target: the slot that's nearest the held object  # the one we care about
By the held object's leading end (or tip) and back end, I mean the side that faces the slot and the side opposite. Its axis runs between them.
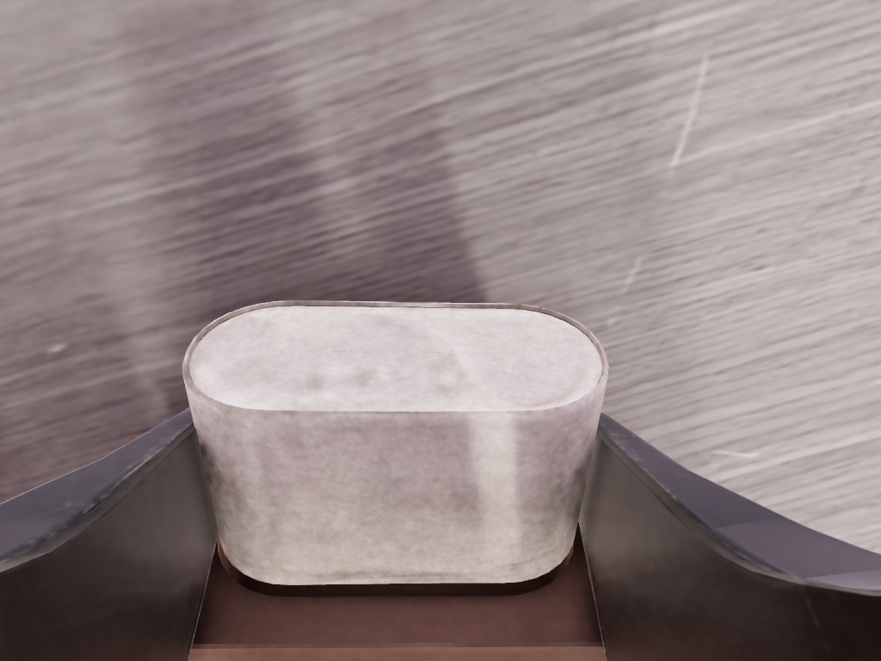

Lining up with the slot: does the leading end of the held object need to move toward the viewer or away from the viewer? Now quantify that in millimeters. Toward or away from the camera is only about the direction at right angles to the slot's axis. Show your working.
Leading end at x=399, y=519, slot at x=397, y=525
Gap along the axis ≈ 5.2 mm
Pushed straight in, it lands at x=399, y=536
Its miss has a component of 11.2 px toward the viewer
Scale that way ≈ 3.76 px/mm
Offset = 11.2 / 3.76 = 3.0 mm
Final answer: Away, 3.0 mm

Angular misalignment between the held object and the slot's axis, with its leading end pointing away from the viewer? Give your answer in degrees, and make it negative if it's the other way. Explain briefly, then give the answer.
Leading end at x=399, y=519
30 mm back along its center line: x=398, y=408
If it were straight, that would be at x=398, y=407
The difference has a component of 0.9 px toward the viewer
At about 3.6 px/mm, that's 0.9 / 3.6 = 0.2 mm
Its back end leans asin(0.2 / 30) = 0° that way
Final answer: 0

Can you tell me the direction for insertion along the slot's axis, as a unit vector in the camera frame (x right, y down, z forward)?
[-0.03, 0.82, 0.56]

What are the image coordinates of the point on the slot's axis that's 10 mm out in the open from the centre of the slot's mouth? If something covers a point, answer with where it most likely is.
x=397, y=492

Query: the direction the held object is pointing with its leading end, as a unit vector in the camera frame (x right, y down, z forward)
[-0.03, 0.82, 0.57]

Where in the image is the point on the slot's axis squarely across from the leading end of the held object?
x=397, y=508
